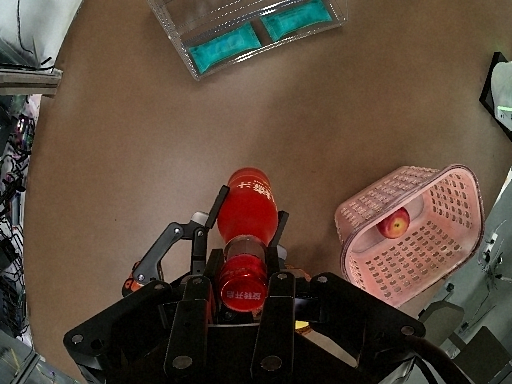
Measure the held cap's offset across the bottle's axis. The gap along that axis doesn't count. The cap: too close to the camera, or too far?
Too far
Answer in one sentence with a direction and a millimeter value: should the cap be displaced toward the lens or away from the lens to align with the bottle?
It should be displaced 2 mm toward the lens.
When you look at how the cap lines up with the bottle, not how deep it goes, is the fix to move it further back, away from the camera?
No
